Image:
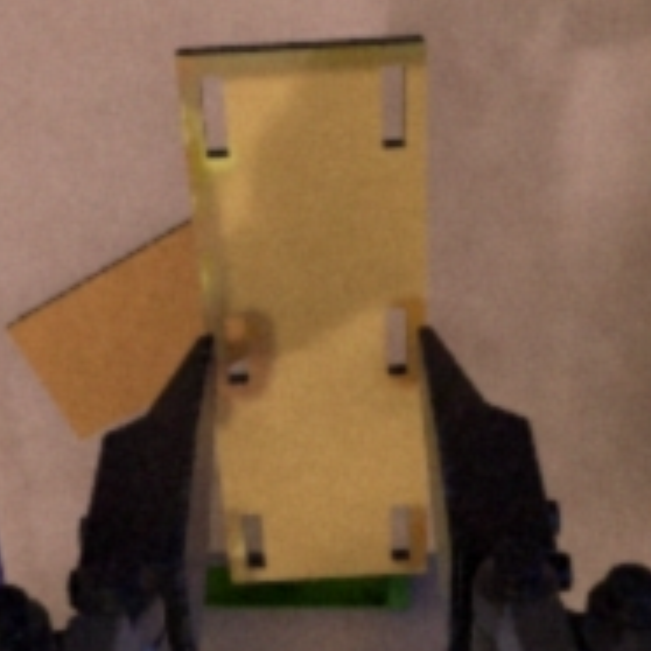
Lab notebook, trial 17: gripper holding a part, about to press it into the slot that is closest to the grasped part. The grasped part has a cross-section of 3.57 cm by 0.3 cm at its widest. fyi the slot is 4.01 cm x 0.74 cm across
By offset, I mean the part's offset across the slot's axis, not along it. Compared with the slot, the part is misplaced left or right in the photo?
Right
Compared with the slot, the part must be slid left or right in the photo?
Left
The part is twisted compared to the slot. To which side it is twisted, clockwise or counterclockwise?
Counterclockwise
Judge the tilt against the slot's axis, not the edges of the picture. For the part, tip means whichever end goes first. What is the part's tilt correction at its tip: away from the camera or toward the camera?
The tip needs 15° away from the camera.
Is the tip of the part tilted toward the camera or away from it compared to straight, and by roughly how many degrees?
Toward the camera, 15°
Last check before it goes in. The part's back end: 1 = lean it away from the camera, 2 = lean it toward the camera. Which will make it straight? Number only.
2
